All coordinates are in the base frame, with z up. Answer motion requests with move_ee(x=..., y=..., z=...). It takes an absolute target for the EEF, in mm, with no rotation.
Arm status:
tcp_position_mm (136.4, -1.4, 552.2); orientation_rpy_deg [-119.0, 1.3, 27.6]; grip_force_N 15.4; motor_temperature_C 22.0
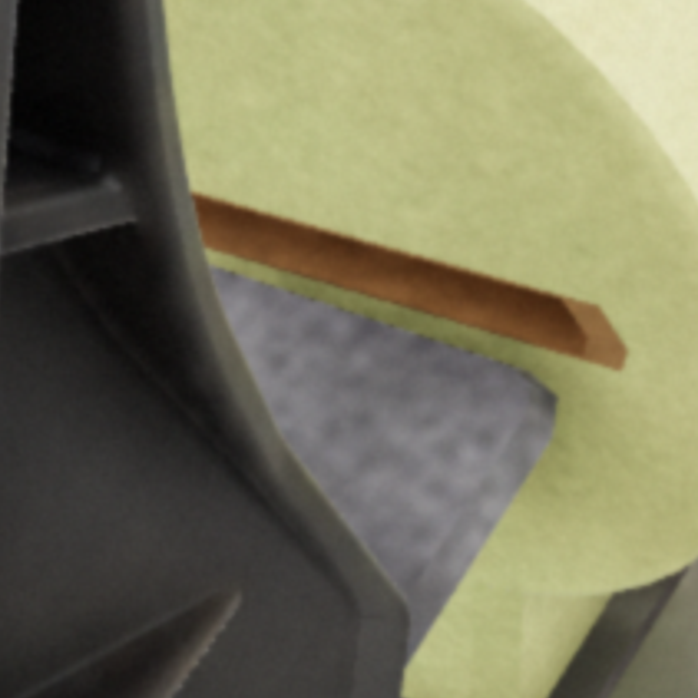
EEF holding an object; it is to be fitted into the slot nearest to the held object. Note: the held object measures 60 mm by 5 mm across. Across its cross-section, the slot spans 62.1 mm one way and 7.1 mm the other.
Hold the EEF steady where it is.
move_ee(x=136.4, y=-1.4, z=552.2)
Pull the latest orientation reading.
[-119.0, 1.3, 27.6]
